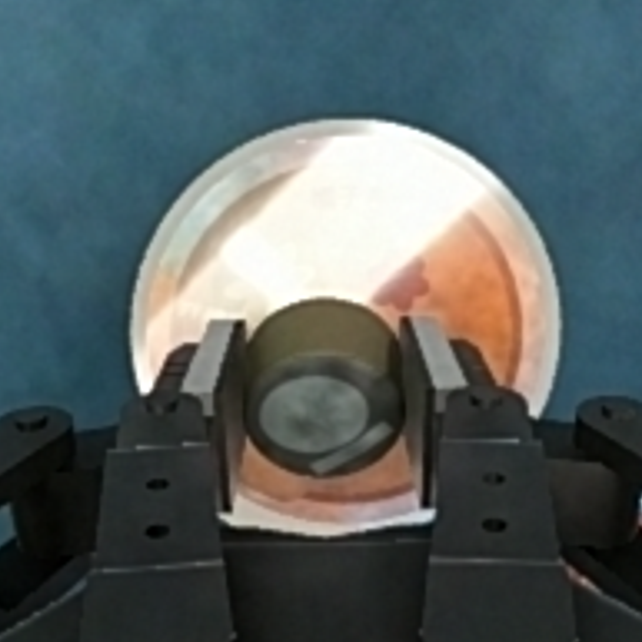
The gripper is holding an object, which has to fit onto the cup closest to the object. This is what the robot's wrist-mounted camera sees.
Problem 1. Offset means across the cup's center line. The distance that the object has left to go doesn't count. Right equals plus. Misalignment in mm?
-5 mm

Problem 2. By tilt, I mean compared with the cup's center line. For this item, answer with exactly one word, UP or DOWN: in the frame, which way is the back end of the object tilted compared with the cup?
DOWN
